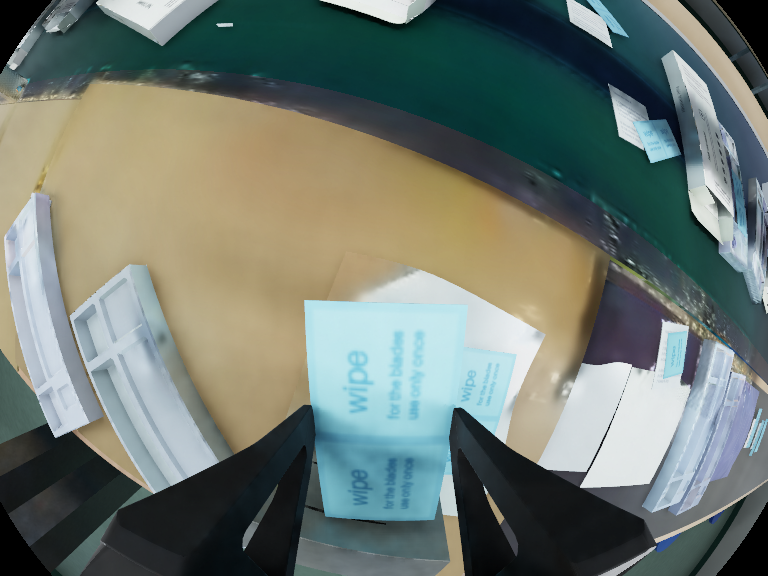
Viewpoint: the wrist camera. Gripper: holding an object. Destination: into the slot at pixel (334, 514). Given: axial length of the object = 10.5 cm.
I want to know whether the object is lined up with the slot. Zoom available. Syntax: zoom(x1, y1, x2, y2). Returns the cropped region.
zoom(180, 126, 630, 576)
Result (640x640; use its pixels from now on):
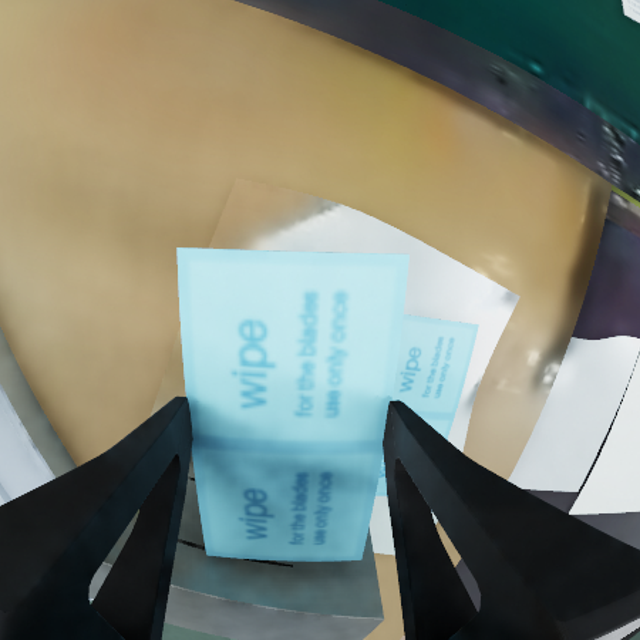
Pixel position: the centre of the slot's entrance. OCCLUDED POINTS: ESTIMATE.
(219, 552)
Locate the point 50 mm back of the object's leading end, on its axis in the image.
(287, 454)
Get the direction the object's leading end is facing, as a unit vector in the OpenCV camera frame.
[-0.03, 0.98, 0.19]
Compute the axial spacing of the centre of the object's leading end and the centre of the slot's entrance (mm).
7.5 mm
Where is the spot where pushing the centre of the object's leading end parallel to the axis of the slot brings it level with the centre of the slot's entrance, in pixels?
(277, 571)
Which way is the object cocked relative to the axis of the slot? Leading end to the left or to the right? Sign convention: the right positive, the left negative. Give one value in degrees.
15
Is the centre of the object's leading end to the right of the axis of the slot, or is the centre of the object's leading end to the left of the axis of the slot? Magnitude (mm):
right, 20.6 mm
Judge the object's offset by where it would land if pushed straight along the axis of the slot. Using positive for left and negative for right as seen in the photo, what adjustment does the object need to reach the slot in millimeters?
+20.6 mm
